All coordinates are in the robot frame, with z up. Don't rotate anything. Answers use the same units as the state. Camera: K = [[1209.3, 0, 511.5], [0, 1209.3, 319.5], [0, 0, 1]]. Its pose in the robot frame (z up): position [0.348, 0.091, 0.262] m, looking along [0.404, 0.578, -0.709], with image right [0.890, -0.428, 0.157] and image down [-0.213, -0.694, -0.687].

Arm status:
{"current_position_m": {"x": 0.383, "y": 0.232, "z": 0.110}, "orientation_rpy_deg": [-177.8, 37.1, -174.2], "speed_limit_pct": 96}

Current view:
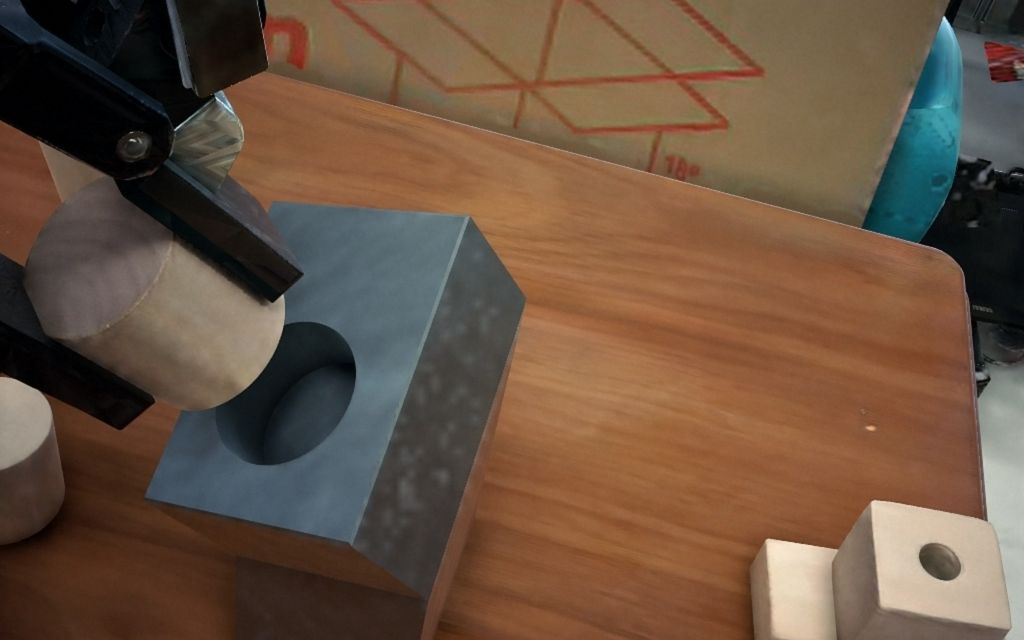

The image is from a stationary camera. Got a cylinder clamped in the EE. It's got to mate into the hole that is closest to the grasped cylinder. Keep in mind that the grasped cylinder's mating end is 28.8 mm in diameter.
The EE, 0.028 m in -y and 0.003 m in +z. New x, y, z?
{"x": 0.383, "y": 0.204, "z": 0.113}
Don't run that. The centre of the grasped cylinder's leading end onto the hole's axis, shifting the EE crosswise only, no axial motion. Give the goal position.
{"x": 0.383, "y": 0.232, "z": 0.110}
